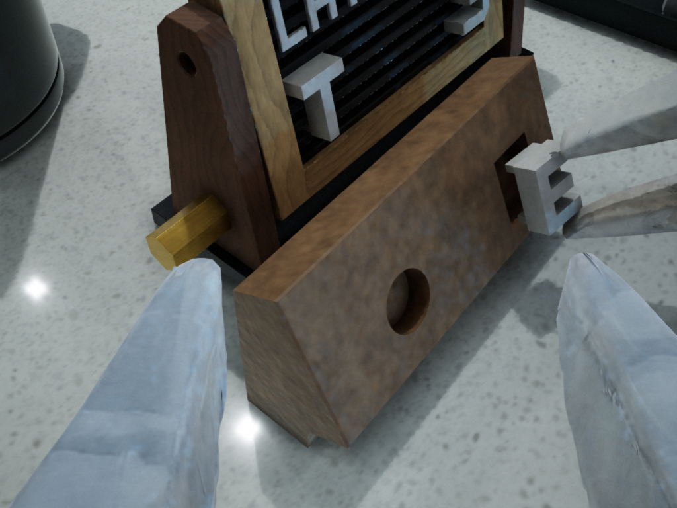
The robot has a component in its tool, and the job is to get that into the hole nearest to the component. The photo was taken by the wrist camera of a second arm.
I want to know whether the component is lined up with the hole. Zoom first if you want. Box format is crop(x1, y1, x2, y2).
crop(450, 70, 650, 270)
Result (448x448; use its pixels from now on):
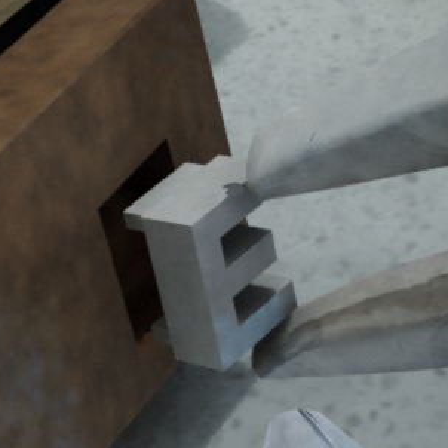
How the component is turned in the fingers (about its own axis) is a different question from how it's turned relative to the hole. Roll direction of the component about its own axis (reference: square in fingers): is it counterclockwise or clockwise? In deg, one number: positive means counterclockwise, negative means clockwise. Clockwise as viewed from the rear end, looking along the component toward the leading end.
-9
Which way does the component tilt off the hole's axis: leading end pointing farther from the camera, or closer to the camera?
farther
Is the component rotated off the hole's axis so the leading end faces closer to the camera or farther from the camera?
farther
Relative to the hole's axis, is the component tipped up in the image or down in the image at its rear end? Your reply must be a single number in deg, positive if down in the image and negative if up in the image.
6
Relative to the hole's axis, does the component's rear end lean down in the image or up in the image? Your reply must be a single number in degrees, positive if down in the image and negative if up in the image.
6
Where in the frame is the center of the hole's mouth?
[153, 249]
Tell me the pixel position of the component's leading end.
[169, 252]
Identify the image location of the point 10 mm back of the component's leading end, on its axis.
[214, 261]
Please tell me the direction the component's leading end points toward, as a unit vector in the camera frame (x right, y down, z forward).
[-0.61, -0.23, 0.76]
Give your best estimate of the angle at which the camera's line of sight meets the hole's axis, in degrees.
58
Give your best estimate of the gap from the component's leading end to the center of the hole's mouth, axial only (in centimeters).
0.36
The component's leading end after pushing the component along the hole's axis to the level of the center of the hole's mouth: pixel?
[151, 251]
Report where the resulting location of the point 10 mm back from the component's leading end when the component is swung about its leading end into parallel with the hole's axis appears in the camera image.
[218, 256]
